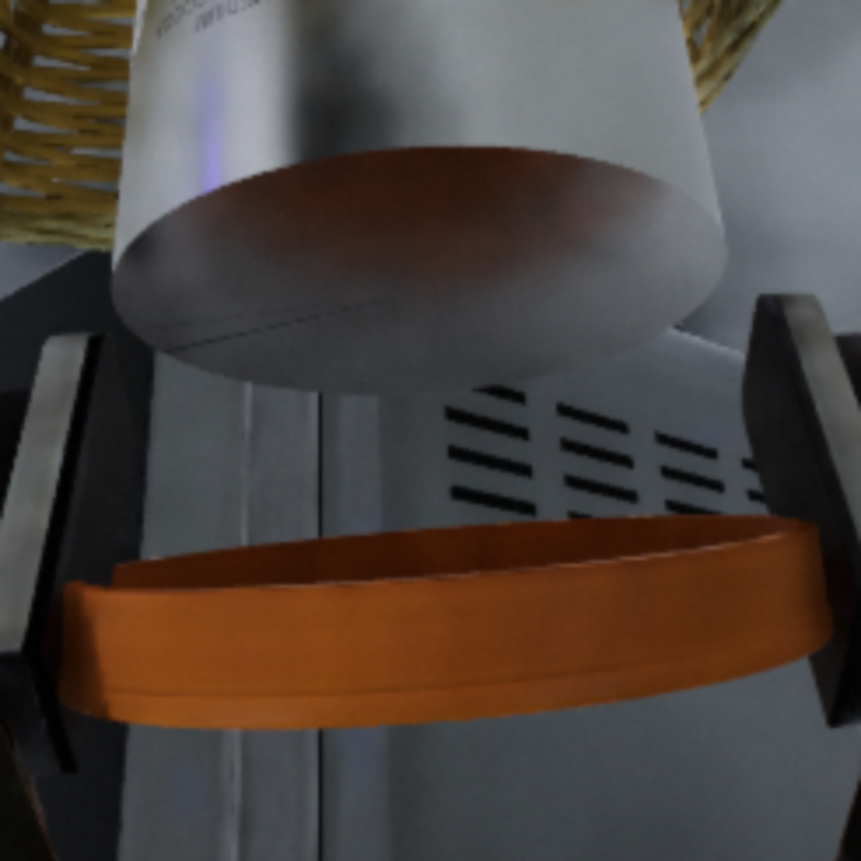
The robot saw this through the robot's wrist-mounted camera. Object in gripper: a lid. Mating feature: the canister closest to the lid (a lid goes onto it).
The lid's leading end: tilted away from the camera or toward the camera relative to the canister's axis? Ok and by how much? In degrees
toward, 16 degrees
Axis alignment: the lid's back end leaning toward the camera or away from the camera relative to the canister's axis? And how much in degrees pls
away, 16 degrees
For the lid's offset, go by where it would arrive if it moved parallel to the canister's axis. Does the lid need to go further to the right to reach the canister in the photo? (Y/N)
N
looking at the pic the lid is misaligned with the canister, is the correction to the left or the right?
to the left
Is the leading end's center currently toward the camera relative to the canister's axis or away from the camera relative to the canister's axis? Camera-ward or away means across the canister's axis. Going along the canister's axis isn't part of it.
toward
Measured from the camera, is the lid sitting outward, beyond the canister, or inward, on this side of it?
Inward
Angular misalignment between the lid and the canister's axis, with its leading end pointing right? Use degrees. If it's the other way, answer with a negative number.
0
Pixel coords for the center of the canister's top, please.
(423, 291)
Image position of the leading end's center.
(443, 546)
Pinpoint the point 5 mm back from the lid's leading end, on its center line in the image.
(446, 599)
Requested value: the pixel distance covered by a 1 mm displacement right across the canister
8.4
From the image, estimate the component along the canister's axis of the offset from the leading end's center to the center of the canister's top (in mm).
29 mm
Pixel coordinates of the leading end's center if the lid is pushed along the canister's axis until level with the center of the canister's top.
(428, 279)
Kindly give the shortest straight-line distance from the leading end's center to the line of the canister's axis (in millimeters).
4 mm
